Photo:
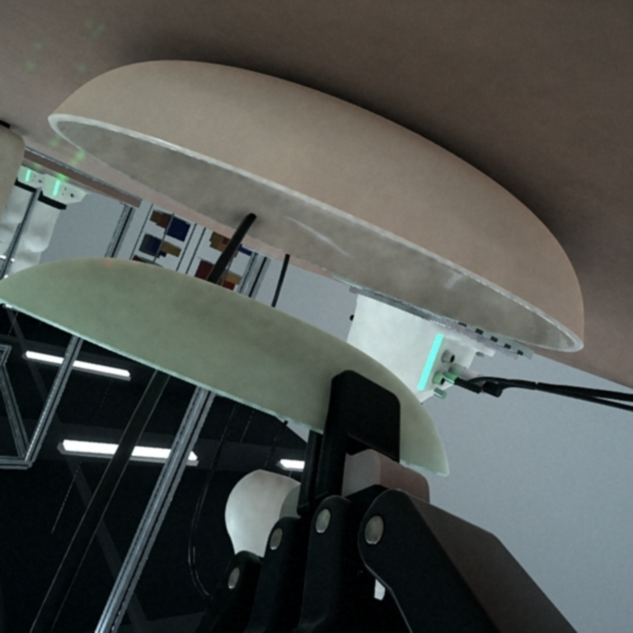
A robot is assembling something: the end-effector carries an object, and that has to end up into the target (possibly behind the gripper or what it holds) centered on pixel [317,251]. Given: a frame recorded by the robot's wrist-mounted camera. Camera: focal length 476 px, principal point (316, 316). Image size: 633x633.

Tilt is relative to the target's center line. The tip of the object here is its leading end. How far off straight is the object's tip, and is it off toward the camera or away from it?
12.2°, away from the camera
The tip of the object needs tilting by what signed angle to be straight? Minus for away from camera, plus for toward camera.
+12.2°
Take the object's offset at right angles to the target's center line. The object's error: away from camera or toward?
Away from the camera.
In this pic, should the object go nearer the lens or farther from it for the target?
Nearer
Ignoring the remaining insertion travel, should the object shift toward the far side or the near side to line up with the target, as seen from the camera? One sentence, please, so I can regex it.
It should shift toward the near side.
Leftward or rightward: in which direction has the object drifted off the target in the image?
Leftward
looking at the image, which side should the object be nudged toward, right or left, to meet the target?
right
